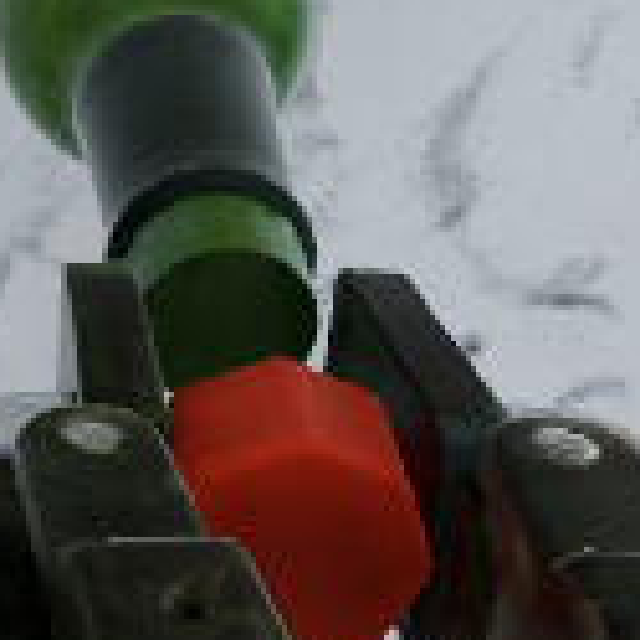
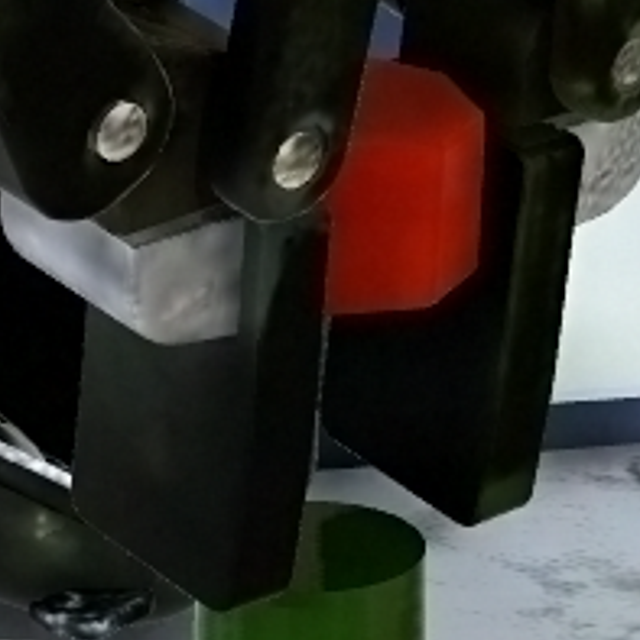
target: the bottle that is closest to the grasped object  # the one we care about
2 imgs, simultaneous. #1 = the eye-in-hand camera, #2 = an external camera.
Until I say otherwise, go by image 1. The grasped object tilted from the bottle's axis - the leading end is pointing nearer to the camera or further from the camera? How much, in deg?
Further, 5°

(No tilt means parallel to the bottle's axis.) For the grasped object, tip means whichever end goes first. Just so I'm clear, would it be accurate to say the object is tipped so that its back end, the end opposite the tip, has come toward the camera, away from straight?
Yes

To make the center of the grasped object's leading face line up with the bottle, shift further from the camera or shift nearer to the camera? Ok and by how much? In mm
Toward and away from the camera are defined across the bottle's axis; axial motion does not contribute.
Further, 2.1 mm

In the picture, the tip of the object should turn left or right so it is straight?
right

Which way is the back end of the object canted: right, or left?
It's canted right.

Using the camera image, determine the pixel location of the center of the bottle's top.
(225, 329)

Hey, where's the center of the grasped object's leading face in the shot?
(263, 474)

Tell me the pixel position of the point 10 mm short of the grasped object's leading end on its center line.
(283, 537)

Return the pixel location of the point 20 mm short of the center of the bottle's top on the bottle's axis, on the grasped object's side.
(253, 445)

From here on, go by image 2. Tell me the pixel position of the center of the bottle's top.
(310, 544)

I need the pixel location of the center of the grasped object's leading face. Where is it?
(330, 257)

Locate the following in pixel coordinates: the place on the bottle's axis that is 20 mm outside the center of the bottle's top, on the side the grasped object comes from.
(310, 329)

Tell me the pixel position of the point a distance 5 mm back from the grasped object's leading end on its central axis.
(333, 202)

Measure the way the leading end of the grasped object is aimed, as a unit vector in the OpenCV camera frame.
[-0.07, 0.91, 0.41]

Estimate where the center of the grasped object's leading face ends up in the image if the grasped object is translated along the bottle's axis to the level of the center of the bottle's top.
(330, 550)

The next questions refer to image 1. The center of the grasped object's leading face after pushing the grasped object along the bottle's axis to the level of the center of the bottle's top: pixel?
(223, 313)

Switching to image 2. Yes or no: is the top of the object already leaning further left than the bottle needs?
no
